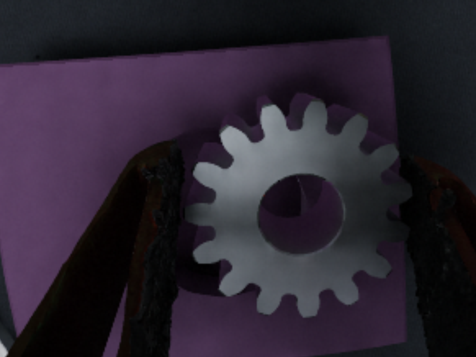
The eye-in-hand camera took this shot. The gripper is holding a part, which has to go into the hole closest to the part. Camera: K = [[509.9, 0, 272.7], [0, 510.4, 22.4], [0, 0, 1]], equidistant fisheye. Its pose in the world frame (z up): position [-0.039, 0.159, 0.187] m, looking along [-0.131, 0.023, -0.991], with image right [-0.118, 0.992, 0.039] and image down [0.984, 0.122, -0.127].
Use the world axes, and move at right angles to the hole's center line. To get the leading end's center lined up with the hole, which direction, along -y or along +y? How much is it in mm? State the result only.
-y, 15.9 mm
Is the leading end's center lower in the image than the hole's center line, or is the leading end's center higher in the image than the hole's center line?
higher
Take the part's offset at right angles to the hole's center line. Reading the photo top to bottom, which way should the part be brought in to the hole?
Toward the bottom
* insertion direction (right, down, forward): [-0.04, 0.13, 0.99]
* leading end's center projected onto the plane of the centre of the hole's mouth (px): [284, 173]
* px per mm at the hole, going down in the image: 3.7
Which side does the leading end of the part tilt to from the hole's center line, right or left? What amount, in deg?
left, 2 degrees
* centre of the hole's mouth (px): [217, 215]
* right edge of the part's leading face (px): [379, 181]
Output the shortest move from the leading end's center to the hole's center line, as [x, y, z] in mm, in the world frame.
[13.3, -15.9, 0.0]
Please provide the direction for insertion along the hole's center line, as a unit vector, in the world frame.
[0.00, 0.00, -1.00]
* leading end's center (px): [288, 185]
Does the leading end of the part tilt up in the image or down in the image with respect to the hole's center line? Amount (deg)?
up, 2 degrees
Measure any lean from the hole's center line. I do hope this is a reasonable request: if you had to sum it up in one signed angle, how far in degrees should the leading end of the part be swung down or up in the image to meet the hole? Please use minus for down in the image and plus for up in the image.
-2°
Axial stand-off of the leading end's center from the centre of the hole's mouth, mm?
Unclear from nearly end-on: probably 12 to 26 mm. A side view would help.
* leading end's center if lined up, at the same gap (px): [212, 232]
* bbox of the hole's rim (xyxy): [128, 127, 306, 296]
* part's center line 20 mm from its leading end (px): [298, 208]
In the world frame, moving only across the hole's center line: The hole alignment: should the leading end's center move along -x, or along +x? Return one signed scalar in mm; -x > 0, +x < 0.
-13.3
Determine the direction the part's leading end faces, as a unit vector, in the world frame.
[-0.03, -0.03, -1.00]
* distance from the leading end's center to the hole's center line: 20.7 mm
